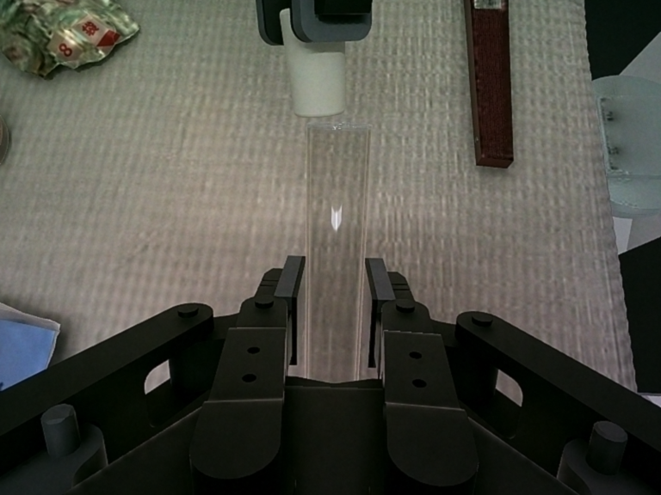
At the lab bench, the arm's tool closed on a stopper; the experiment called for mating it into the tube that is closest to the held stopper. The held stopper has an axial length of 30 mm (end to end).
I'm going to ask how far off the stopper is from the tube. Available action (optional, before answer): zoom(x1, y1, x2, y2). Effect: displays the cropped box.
zoom(250, 10, 420, 180)
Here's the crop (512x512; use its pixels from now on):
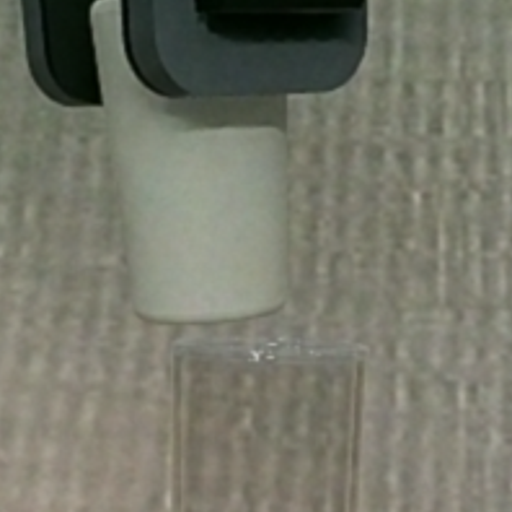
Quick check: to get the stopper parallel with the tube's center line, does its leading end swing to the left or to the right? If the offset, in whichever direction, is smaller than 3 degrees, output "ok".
Left
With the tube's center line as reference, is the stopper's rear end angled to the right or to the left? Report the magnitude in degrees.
Left, 5 degrees
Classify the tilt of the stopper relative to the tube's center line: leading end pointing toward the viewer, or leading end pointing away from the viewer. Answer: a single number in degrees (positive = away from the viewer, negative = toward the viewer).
+5
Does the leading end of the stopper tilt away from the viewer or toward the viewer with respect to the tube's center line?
Away
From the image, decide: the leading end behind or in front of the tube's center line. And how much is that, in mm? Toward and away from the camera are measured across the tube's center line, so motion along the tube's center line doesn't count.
Can't tell exactly from this view: somewhere between 1.0 mm behind and 16.0 mm behind. A closer look or another angle would help.
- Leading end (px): [210, 314]
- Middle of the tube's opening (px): [270, 343]
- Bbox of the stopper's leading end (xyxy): [134, 302, 287, 326]
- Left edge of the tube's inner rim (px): [182, 340]
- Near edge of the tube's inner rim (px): [271, 349]
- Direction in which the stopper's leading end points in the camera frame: [0.06, 0.91, 0.41]
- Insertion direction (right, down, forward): [-0.03, 0.94, 0.33]
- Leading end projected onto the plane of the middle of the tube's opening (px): [210, 337]
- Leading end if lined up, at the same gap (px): [270, 319]
